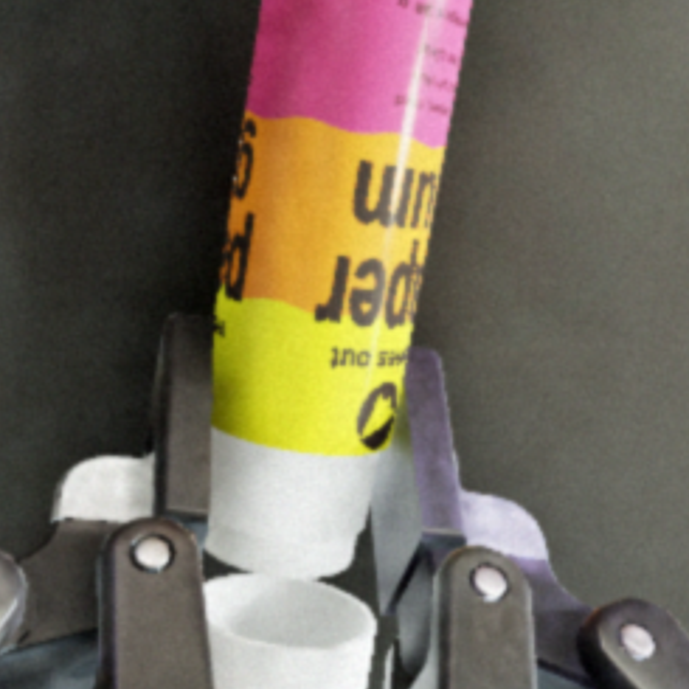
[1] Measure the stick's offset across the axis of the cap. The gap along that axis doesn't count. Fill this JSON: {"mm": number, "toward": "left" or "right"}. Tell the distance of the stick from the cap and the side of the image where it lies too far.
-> {"mm": 2.5, "toward": "left"}
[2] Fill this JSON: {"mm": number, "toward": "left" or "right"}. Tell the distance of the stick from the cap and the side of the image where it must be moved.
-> {"mm": 2.5, "toward": "right"}
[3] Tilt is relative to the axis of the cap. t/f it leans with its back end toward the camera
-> true
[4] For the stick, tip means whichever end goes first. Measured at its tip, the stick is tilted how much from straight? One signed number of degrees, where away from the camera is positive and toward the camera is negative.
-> +3°
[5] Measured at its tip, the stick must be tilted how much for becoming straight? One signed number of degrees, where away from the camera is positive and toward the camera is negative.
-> -3°
